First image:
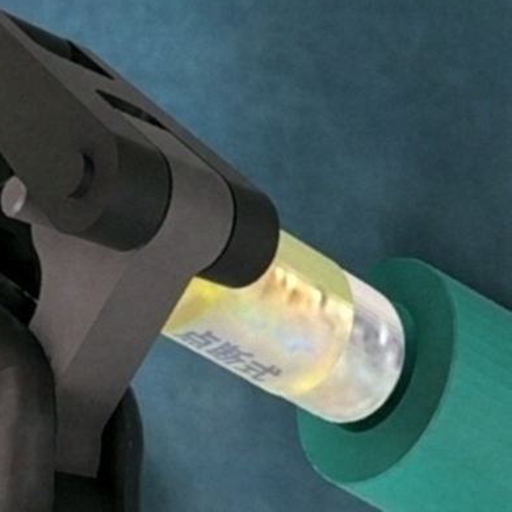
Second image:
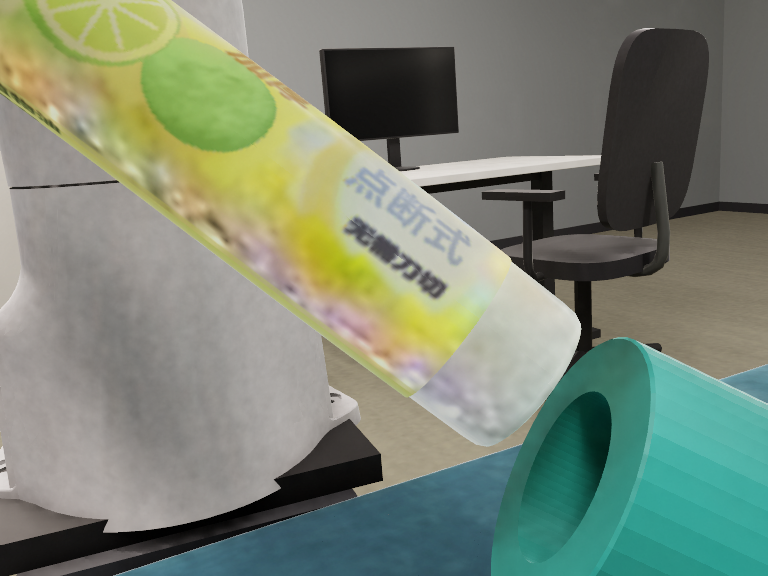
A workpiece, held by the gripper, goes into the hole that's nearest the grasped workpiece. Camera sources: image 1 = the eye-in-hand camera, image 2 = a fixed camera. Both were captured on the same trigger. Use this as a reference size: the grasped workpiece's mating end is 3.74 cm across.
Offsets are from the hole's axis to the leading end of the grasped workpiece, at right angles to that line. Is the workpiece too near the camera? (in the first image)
Yes
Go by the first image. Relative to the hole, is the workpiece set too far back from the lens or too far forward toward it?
Too far forward toward the lens, 15.1 mm.
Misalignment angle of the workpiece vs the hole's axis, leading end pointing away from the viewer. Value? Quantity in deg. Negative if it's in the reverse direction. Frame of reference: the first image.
12
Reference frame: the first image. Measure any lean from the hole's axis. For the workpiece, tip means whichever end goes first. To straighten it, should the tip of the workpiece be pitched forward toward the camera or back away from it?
The tip should be pitched forward toward the camera.
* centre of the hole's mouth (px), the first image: x=367, y=363
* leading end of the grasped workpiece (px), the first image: x=351, y=354
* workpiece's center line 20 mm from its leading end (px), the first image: x=295, y=322
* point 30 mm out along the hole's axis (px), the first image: x=277, y=312
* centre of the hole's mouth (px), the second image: x=561, y=474
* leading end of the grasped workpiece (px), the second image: x=530, y=382
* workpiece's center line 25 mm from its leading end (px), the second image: x=437, y=312
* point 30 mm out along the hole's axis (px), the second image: x=436, y=415
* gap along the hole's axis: 14.5 mm
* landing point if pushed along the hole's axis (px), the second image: x=589, y=410
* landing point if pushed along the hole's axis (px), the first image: x=398, y=381
